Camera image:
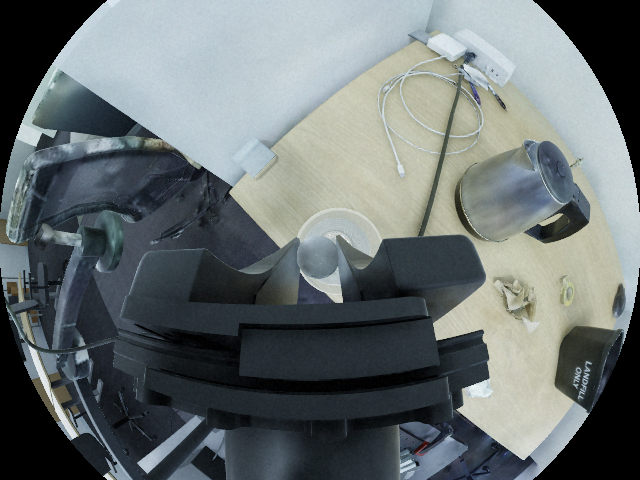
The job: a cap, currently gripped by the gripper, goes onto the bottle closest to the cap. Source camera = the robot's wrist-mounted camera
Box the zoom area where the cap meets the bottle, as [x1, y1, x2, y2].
[270, 200, 380, 310]
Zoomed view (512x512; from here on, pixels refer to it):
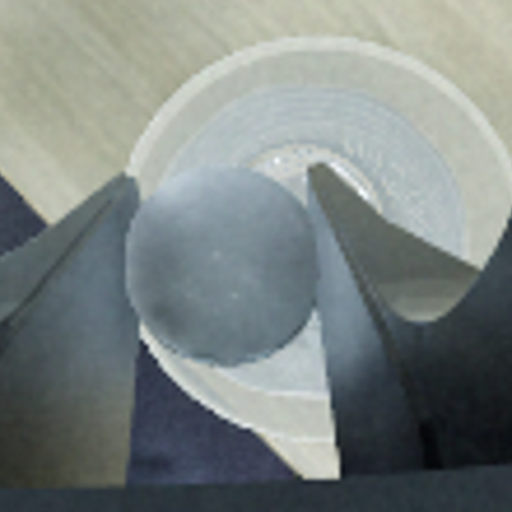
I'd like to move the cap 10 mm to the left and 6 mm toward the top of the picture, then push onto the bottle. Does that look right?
No. That move goes the wrong way. Tilt the cap's rear end 4 deg to the left and 3 deg toward the bottom of the picture, pivoting on its leading end. Shift the cap 10 mm to the right and 6 mm toward the top of the picture. Then guide it straight on.
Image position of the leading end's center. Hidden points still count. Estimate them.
(225, 266)
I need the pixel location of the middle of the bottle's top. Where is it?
(300, 226)
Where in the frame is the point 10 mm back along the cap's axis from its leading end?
(221, 262)
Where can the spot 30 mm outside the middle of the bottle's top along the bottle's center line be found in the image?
(288, 214)
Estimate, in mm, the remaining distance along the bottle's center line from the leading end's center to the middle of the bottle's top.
Unclear when looking along the axis: roughly 2 to 18 mm. A look from the side would settle it.
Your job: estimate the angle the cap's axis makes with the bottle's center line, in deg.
5 deg
